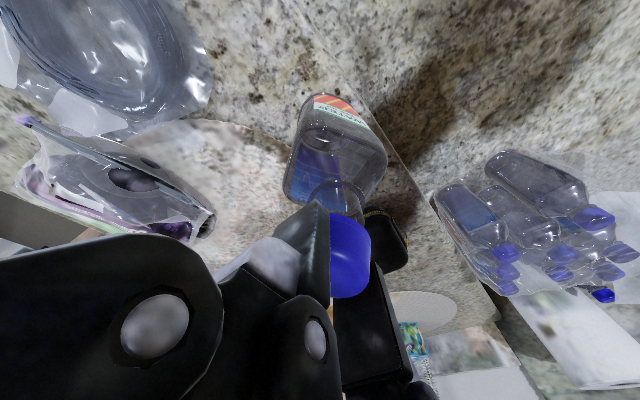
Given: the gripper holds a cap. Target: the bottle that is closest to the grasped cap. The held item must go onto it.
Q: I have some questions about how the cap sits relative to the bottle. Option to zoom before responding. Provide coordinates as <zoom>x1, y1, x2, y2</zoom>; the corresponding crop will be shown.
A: <zoom>270, 160, 390, 280</zoom>
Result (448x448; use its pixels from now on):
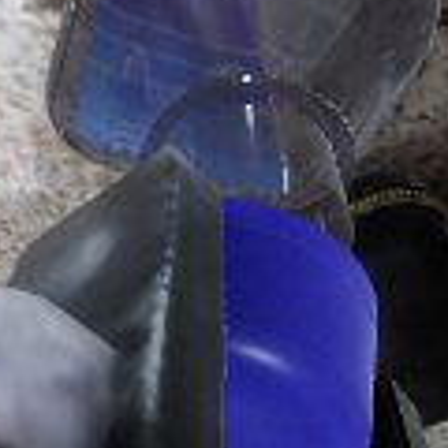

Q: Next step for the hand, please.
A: Swing the cap's tail end 14 deg right and 2 deg away from the camera, pivoting on its leading end. Move the cap 2.7 mm right and 3.3 mm away from the camera. Then slide it straight on.
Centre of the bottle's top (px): [255, 243]
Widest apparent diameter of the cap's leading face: 273 px
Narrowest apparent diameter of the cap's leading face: 179 px
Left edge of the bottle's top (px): [157, 251]
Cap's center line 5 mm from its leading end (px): [229, 332]
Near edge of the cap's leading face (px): [227, 194]
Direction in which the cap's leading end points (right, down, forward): [0.23, -0.59, 0.77]
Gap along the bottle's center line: 11.4 mm
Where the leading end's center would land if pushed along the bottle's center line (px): [231, 227]
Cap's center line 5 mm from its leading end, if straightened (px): [240, 334]
